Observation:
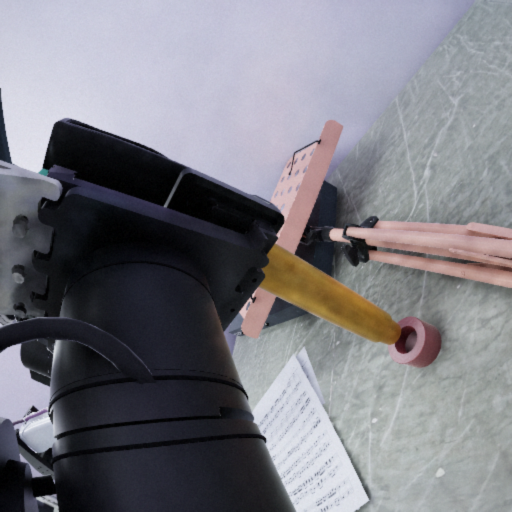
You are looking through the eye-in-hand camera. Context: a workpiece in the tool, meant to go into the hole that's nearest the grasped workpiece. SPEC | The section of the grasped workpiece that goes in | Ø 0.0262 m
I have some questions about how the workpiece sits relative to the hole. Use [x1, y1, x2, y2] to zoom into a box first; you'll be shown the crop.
[310, 240, 450, 380]
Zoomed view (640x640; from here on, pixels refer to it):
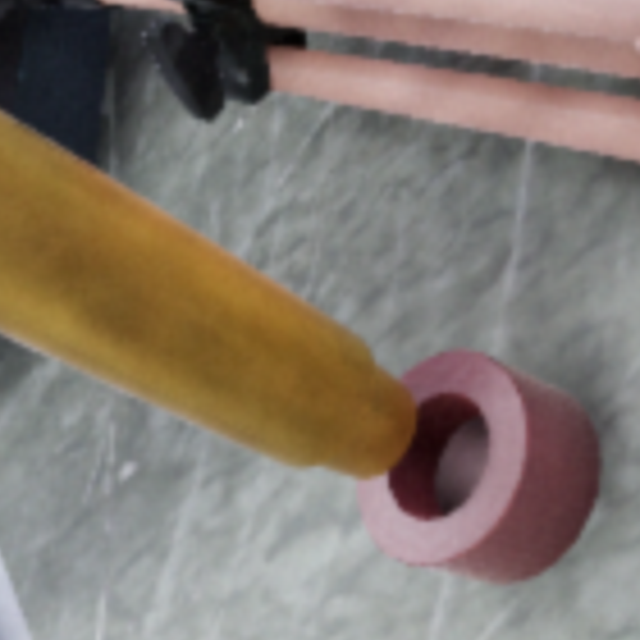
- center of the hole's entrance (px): (437, 456)
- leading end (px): (375, 429)
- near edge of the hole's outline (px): (484, 472)
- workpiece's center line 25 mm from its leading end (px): (305, 391)
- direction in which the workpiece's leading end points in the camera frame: [0.85, 0.47, 0.23]
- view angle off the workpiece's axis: 42°
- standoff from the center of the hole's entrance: 1.13 cm
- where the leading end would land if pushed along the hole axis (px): (405, 440)
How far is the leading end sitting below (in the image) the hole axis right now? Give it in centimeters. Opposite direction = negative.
-0.10
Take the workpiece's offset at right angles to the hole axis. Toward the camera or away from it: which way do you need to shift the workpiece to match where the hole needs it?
Toward
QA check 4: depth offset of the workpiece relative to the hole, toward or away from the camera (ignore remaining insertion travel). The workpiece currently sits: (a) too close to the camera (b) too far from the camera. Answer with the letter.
b
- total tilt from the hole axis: 6°
